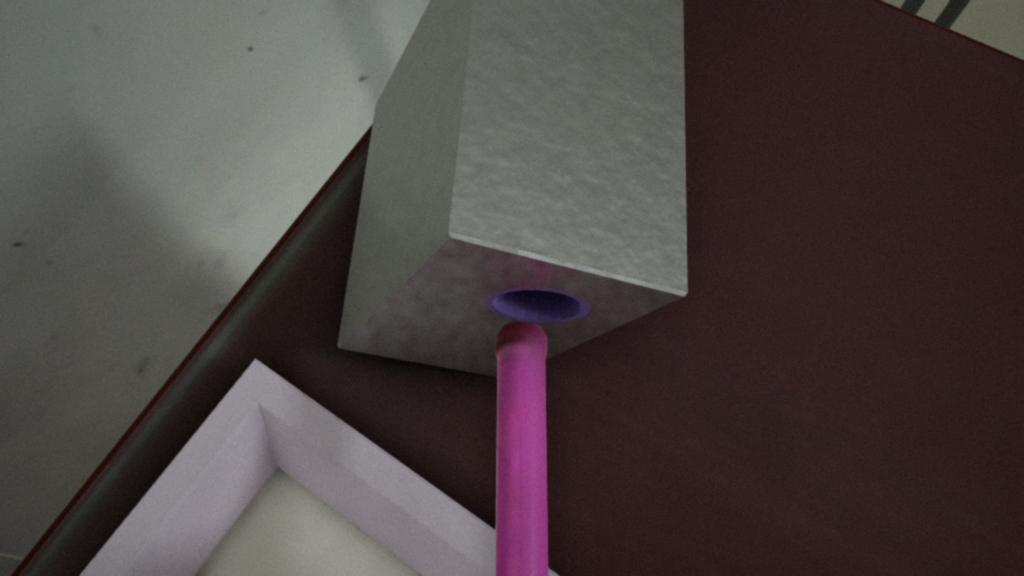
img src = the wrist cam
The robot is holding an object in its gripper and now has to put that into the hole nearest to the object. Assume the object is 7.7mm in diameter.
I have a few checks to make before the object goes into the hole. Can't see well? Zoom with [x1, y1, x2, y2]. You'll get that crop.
[360, 240, 690, 570]
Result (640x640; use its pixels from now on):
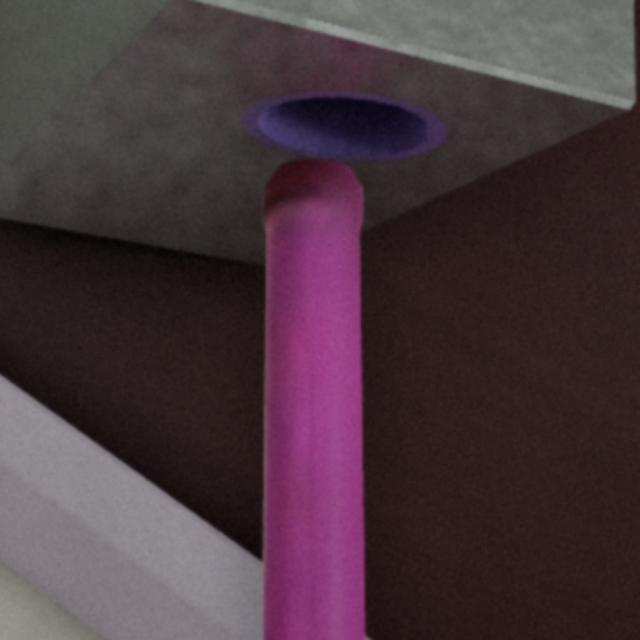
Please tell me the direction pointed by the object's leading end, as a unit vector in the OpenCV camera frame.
[0.00, -0.93, 0.36]
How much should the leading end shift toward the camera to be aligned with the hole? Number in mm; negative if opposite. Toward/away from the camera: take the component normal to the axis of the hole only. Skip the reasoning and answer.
2.0
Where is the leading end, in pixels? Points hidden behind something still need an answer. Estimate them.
(312, 170)
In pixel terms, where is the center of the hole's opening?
(344, 128)
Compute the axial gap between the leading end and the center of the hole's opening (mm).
3.0 mm
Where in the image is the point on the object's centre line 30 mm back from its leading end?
(313, 573)
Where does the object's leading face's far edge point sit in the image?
(312, 185)
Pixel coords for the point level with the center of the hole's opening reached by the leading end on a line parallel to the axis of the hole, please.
(315, 134)
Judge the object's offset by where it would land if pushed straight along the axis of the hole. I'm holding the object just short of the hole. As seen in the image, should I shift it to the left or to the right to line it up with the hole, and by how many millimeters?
To the right, 2.2 mm
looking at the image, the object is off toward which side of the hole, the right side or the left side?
the left side
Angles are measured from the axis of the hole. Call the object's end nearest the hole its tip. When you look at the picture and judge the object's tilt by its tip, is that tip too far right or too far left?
The tip is too far left.
